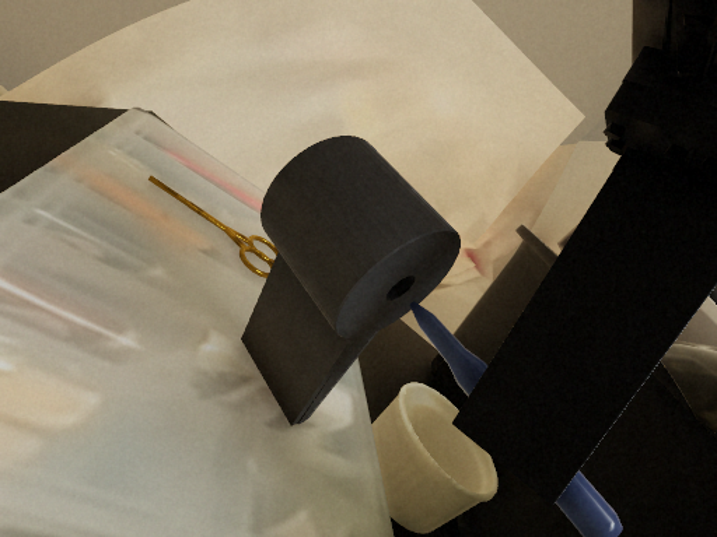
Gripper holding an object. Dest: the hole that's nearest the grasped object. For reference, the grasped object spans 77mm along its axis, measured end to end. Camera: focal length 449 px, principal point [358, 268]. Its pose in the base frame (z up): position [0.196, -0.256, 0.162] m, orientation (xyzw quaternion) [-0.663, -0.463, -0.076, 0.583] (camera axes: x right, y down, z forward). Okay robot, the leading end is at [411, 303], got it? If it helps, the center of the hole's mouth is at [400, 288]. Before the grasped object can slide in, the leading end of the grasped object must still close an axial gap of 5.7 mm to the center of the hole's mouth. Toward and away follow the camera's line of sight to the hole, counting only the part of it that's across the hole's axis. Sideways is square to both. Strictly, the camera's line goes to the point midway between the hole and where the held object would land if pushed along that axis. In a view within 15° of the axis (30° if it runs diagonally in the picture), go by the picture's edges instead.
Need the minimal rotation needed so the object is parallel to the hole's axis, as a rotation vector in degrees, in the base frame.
[0, 0, -2]

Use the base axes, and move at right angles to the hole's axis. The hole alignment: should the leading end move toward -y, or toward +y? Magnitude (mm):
-y, 1.4 mm

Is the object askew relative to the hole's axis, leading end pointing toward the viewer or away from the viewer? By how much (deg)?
toward, 2 degrees

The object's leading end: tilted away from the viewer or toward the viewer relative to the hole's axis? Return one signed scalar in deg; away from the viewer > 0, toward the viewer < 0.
-2

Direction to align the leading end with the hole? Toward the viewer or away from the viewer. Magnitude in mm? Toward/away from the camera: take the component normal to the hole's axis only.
toward, 1.6 mm
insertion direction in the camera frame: [-0.56, -0.70, 0.44]
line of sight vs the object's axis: 73 degrees
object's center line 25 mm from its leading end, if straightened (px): [464, 366]
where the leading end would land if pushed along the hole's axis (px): [401, 290]
